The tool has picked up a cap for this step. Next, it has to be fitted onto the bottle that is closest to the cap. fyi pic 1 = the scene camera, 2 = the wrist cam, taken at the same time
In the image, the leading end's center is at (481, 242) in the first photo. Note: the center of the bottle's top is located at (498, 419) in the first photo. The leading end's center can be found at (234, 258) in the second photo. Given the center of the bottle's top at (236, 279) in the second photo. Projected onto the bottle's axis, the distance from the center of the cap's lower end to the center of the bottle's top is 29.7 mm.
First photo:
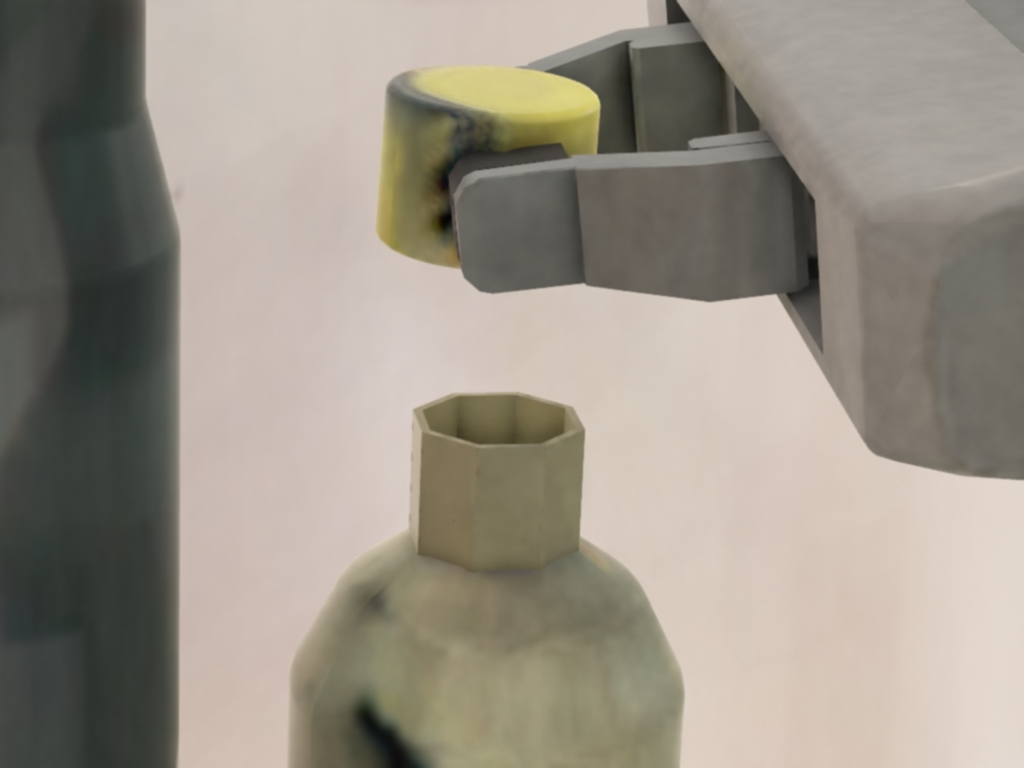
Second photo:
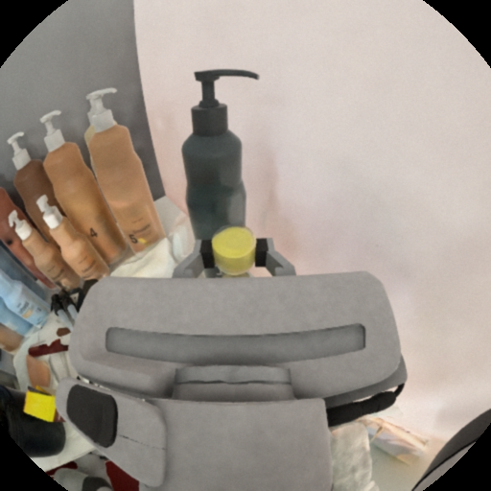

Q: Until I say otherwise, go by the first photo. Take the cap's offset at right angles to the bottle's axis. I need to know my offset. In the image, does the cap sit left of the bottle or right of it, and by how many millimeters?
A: Left of it, 4 mm

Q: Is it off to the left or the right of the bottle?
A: left

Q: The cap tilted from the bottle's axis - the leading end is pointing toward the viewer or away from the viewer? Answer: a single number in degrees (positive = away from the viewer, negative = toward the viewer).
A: 0

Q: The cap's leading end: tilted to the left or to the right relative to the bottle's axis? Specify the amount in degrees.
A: 2° left

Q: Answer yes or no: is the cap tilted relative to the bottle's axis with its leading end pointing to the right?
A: No

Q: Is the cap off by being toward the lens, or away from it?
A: Toward the lens, 1 mm.

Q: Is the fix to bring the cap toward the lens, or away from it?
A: Away from the lens, 1 mm.
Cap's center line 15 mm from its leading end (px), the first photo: (488, 150)
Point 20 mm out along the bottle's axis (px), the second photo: (235, 268)
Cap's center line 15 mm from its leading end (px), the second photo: (234, 247)
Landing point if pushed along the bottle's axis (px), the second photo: (235, 276)
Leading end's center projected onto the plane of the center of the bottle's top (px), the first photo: (475, 419)

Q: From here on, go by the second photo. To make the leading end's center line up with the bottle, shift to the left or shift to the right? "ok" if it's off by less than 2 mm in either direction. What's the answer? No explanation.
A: ok
